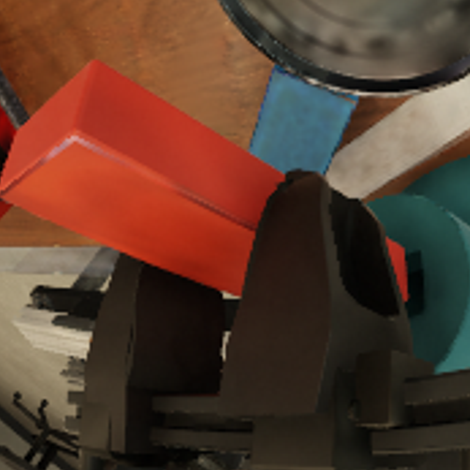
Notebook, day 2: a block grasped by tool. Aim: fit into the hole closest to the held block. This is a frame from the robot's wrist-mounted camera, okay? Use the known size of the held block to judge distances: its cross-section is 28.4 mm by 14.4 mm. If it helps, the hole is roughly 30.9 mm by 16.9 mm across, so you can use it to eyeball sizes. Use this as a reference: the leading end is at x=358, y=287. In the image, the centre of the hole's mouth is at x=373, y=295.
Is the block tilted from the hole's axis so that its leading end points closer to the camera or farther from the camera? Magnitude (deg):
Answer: 5 deg farther
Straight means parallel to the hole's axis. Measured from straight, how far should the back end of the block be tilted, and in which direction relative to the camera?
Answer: 5°, away from the camera
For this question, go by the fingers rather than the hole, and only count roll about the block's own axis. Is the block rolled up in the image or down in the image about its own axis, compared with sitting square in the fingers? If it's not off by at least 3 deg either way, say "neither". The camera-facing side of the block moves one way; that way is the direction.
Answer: neither
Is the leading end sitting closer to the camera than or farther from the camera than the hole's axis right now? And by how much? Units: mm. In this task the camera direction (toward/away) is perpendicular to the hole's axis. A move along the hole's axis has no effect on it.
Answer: 0 mm
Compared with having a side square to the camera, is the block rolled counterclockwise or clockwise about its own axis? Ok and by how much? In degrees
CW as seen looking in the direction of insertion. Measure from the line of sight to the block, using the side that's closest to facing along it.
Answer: 33 deg counterclockwise
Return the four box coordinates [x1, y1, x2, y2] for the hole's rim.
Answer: [328, 249, 425, 336]
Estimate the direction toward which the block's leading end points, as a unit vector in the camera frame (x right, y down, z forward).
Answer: [0.74, 0.45, 0.50]
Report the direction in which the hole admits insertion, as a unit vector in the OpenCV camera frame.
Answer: [0.79, 0.44, 0.43]
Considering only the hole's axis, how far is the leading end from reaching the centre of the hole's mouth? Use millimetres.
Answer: 7 mm
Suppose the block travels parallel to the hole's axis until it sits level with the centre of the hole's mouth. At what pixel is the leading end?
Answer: x=374, y=294
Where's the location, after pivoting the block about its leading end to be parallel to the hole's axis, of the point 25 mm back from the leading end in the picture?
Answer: x=291, y=259
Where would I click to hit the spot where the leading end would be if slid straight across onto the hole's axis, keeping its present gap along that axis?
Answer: x=358, y=289
